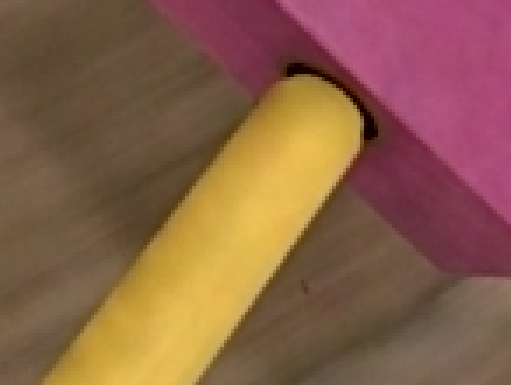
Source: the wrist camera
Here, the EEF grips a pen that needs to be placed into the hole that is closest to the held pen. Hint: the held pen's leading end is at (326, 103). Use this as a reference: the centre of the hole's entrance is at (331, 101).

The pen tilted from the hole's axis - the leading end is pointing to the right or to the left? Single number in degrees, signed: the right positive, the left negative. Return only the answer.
-1
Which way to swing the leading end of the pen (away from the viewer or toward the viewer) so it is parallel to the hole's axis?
Toward
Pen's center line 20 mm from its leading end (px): (245, 215)
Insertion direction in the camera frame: [0.59, -0.69, 0.41]
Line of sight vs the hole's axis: 71°
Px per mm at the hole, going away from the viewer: 2.3
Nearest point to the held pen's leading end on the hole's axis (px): (326, 108)
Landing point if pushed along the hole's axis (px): (331, 96)
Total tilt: 8°
